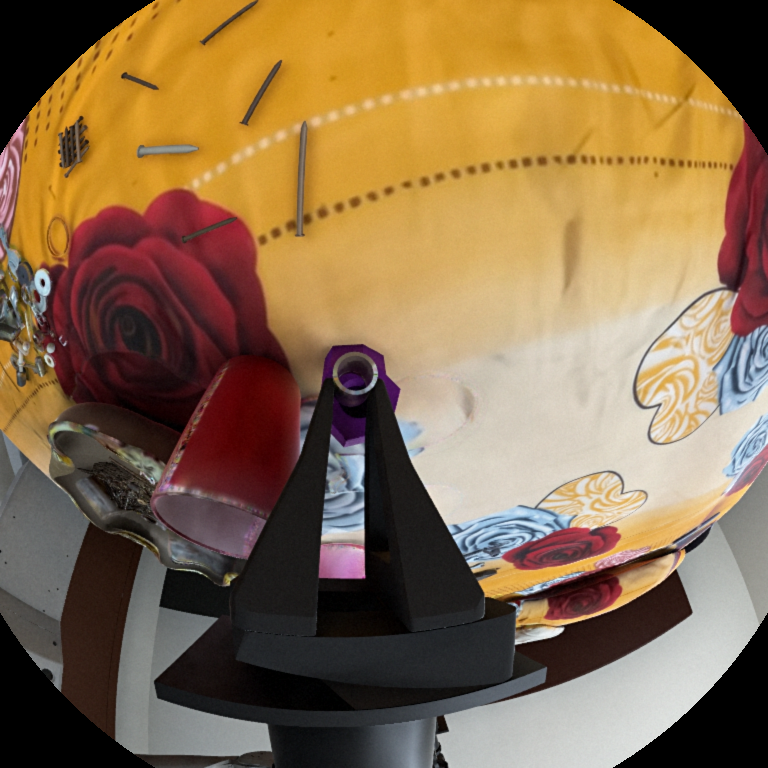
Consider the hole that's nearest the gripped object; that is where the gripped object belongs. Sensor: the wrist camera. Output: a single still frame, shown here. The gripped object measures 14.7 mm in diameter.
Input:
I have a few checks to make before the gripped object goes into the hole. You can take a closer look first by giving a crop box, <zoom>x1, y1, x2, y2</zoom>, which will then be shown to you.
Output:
<zoom>280, 320, 400, 440</zoom>
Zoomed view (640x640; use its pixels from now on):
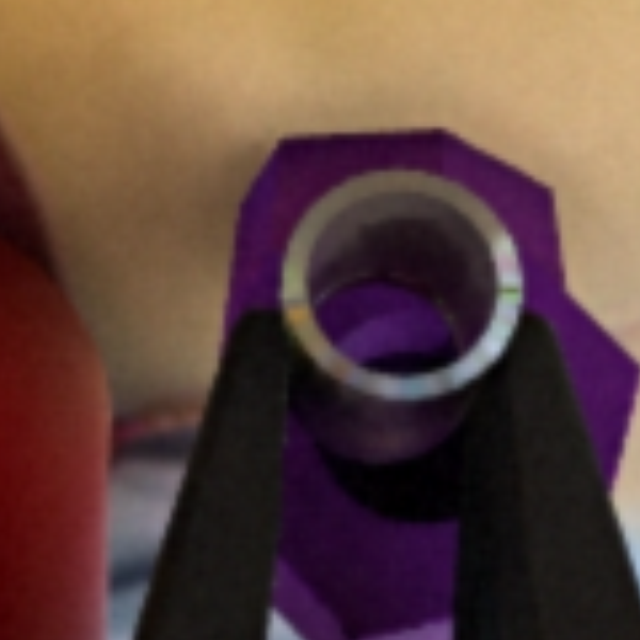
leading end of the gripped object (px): [378, 363]
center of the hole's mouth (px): [421, 415]
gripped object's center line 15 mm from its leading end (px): [395, 305]
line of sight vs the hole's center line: 16.9°
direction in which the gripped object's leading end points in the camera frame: [-0.18, 0.26, 0.95]
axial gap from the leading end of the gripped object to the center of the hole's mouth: 10.5 mm
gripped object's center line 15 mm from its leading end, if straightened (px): [394, 292]
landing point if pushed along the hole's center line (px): [368, 403]

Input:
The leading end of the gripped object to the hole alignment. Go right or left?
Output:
right

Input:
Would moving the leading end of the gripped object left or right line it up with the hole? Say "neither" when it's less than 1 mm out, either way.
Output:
right

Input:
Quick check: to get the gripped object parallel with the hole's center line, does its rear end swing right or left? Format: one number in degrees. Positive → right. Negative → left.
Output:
-1.2

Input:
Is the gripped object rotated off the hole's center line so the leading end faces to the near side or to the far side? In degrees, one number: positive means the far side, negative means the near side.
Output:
3.1

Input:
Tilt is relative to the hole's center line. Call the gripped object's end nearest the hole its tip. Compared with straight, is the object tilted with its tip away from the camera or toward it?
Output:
It's tilted with its tip away from the camera.
